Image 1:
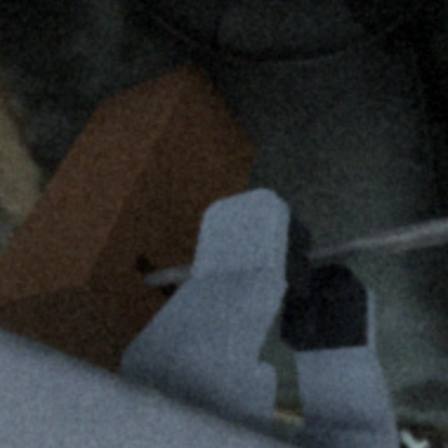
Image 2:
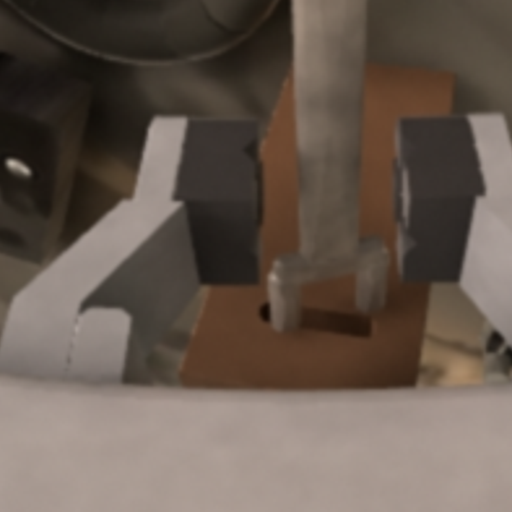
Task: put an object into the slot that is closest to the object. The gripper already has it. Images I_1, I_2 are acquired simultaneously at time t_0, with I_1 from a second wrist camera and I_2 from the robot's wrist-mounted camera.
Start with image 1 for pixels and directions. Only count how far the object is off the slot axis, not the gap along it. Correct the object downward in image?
No
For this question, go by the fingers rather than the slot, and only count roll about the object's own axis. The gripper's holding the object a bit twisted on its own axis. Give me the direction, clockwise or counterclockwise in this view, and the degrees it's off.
Counterclockwise, 15.2°
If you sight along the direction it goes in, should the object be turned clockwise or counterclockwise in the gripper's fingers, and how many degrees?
Clockwise, 15.2 degrees
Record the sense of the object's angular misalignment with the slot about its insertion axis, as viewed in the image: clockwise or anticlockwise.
anticlockwise
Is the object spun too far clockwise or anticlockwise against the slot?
anticlockwise
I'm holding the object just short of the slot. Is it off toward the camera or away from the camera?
It's off away from the camera.
